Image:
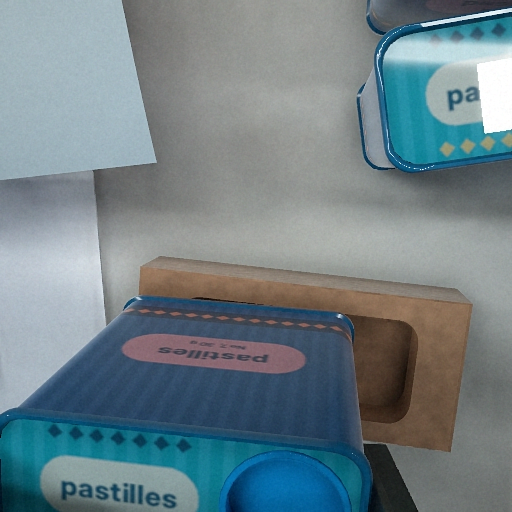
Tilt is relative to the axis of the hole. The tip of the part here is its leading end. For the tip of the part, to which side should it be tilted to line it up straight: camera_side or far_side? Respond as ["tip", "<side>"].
["tip", "far_side"]

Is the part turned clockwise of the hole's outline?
No.

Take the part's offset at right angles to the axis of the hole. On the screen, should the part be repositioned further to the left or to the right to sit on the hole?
It should be repositioned further to the right.

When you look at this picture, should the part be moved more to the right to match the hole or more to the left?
right
